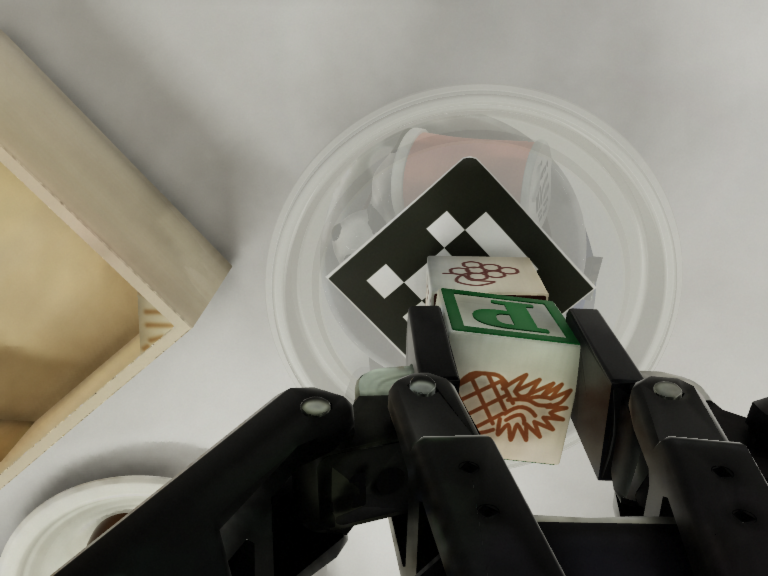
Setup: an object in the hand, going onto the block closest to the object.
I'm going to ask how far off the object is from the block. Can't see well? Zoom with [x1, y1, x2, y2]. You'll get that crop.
[380, 240, 580, 440]
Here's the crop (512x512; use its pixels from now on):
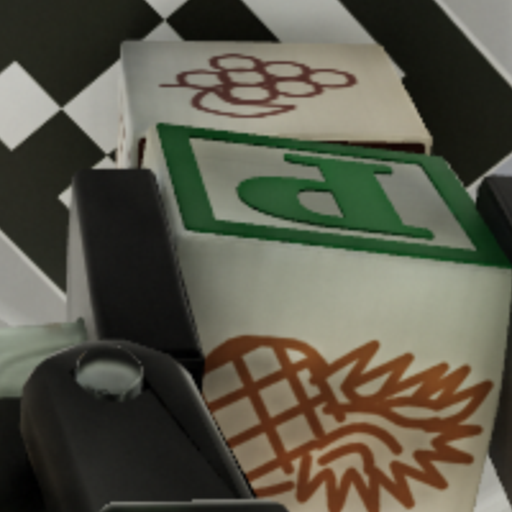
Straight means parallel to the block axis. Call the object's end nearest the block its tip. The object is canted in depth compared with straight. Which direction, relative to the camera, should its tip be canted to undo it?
Toward the camera
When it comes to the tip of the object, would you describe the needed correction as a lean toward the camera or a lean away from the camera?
Toward
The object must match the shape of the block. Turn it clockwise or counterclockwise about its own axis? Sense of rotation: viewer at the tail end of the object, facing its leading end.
Counterclockwise
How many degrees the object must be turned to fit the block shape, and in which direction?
7° counterclockwise
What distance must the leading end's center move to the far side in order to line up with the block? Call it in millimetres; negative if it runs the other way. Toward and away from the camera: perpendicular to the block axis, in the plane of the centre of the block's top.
1
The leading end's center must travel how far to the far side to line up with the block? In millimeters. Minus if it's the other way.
1
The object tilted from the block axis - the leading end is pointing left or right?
Left
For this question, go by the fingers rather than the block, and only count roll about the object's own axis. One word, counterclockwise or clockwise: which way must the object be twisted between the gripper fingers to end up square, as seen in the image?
counterclockwise
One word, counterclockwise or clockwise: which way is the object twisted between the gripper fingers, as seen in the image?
clockwise
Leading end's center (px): (272, 276)
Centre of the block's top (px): (273, 271)
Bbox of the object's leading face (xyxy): [104, 118, 447, 426]
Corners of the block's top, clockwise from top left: (130, 130), (435, 136), (408, 404), (120, 399)
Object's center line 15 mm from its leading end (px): (296, 339)
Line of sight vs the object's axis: 24 degrees
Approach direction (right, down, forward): [0.02, -0.36, 0.93]
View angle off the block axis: 26 degrees
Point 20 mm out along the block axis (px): (298, 366)
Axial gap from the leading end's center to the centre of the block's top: 2 mm
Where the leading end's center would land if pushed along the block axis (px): (270, 266)
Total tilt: 3 degrees
